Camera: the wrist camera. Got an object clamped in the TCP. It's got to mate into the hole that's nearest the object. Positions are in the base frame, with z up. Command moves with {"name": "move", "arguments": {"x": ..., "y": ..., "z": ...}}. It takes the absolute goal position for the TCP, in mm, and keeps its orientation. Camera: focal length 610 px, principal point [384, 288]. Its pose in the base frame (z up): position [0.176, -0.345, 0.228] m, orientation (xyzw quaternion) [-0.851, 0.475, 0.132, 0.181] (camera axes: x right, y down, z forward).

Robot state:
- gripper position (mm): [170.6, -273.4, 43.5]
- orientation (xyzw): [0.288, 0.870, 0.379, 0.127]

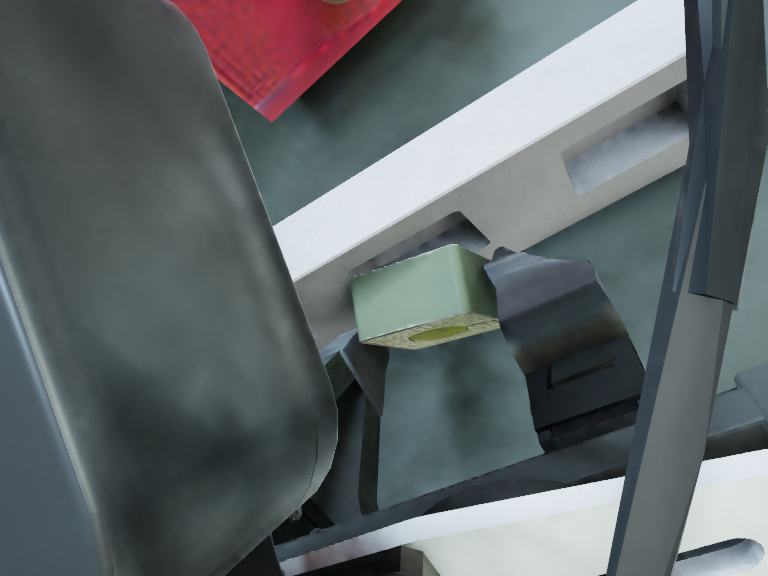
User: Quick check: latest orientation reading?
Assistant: [0.288, 0.870, 0.379, 0.127]

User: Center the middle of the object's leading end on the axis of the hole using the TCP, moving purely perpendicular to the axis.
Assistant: {"name": "move", "arguments": {"x": 170.8, "y": -273.5, "z": 43.4}}
